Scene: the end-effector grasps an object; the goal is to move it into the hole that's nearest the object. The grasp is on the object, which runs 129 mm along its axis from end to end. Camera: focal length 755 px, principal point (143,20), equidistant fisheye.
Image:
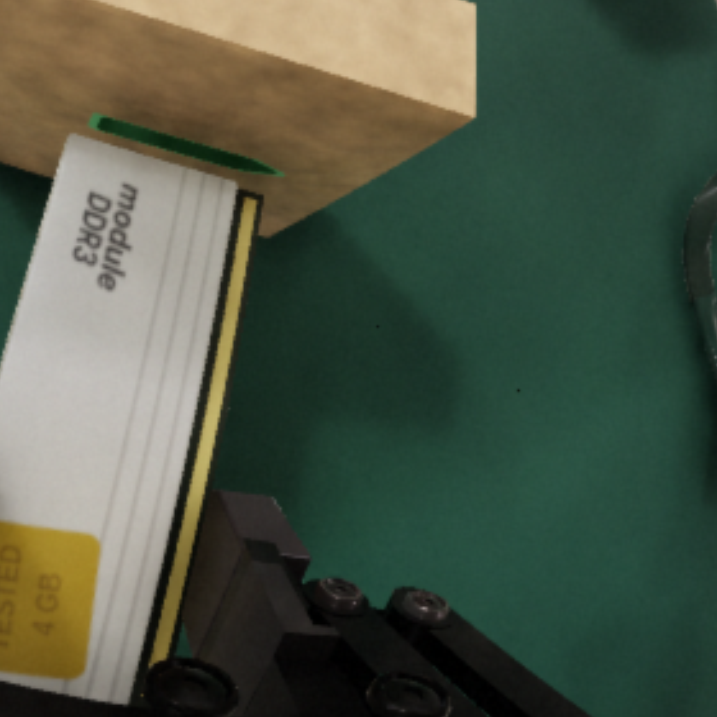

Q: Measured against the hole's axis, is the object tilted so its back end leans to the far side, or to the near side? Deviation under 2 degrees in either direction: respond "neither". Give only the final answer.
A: near side
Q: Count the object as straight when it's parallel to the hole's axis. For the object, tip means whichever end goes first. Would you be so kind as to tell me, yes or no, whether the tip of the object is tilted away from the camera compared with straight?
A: Yes
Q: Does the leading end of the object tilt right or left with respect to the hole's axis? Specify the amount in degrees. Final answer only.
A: 1 degree left
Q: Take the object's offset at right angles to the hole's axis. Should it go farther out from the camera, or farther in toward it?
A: Farther out from the camera, 13.1 mm.
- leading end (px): (166,168)
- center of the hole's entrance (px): (189,148)
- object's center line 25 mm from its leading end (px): (130,329)
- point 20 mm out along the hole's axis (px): (163,262)
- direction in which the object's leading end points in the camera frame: [0.21, -0.78, 0.58]
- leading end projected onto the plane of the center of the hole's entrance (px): (179,116)
